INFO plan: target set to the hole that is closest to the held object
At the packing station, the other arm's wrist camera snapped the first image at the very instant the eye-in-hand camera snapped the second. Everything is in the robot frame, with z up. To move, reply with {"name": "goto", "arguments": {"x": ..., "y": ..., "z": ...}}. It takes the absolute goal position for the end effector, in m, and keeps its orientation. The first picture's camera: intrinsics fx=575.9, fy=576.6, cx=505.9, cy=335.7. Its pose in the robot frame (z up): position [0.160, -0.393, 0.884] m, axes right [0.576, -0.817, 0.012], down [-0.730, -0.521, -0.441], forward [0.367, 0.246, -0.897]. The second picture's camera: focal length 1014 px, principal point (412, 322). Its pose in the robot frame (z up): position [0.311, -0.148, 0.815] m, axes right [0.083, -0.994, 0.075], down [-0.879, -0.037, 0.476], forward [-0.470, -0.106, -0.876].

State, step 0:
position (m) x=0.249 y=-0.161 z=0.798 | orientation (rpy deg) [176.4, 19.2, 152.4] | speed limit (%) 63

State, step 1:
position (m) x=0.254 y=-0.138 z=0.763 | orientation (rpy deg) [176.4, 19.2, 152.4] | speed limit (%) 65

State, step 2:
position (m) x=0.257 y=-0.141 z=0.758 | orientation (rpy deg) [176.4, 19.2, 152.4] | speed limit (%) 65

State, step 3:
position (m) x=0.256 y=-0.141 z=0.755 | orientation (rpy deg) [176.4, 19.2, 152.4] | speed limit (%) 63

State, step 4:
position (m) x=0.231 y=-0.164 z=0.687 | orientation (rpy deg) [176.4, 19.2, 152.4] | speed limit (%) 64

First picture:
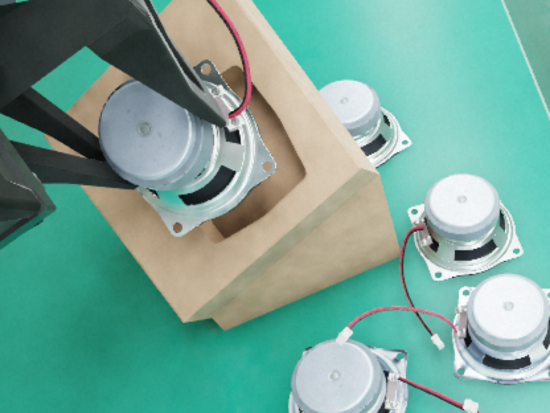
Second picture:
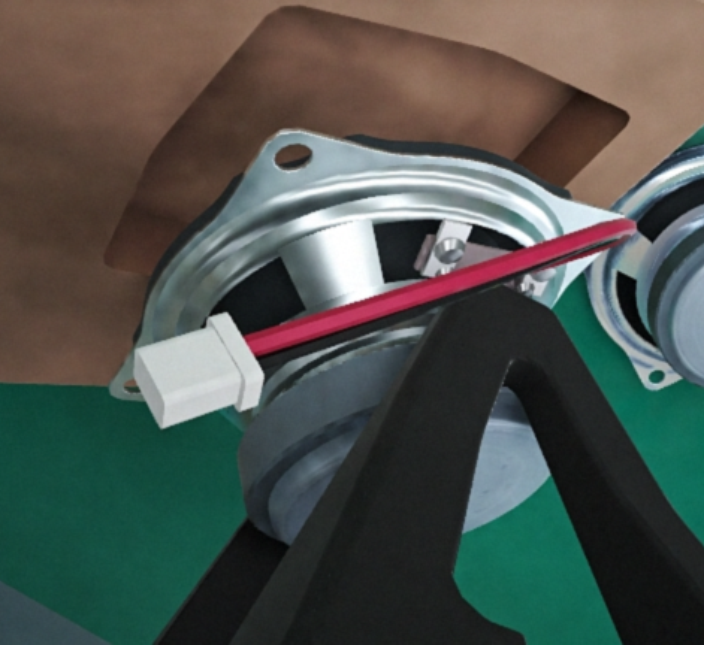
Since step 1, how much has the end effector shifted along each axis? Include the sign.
x=-0.023 y=-0.026 z=-0.076
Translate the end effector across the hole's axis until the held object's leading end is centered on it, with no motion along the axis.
{"name": "goto", "arguments": {"x": 0.233, "y": -0.167, "z": 0.687}}
